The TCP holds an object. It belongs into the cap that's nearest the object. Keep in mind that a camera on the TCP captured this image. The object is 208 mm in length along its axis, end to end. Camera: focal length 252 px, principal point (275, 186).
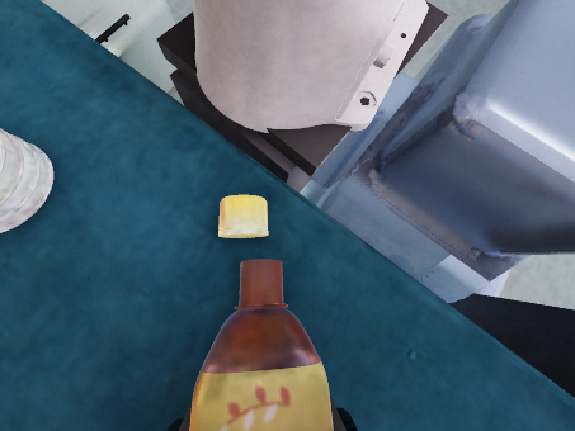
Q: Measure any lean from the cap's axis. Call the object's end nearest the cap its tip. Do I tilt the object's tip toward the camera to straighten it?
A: Yes.
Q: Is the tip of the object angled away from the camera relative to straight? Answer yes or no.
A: yes
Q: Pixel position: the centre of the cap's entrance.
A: (243, 235)
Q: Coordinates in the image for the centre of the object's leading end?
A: (261, 262)
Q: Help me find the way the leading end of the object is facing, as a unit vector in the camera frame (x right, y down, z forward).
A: [-0.04, -0.89, 0.45]
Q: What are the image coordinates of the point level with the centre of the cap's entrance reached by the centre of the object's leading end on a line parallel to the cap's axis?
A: (260, 234)
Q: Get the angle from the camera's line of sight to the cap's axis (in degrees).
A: 85.3
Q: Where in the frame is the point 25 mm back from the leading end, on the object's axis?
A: (262, 308)
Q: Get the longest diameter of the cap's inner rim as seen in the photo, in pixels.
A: 42
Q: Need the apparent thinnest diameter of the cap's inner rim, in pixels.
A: 3
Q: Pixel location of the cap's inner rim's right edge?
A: (264, 235)
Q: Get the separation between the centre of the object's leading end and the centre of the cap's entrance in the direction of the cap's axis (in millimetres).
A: 16.6
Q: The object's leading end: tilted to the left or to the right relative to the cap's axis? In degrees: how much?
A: 0.4° right
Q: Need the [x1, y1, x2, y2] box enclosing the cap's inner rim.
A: [222, 233, 264, 237]
